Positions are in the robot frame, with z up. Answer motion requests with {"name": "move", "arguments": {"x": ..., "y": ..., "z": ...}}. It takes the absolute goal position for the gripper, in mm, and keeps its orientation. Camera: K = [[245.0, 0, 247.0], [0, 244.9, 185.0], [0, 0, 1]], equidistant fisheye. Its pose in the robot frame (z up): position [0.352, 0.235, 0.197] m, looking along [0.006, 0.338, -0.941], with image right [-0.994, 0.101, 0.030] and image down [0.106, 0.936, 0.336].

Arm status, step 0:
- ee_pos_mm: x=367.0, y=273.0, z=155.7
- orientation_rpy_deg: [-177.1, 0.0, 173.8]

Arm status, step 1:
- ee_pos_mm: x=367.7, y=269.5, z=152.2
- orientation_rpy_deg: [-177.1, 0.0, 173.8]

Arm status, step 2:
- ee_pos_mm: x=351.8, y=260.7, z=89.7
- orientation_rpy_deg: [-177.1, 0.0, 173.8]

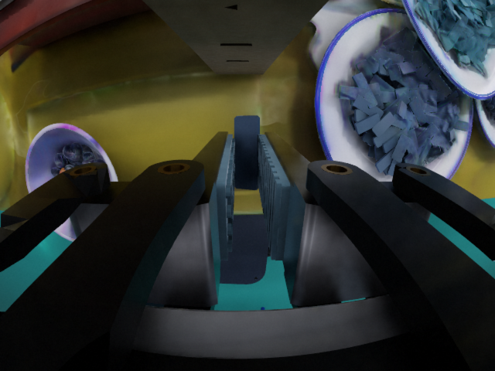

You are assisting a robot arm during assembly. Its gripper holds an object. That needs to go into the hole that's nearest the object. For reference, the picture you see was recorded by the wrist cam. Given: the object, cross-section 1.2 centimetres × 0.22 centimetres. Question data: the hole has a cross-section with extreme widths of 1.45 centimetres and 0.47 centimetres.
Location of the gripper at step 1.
x=367.7, y=269.5, z=152.2
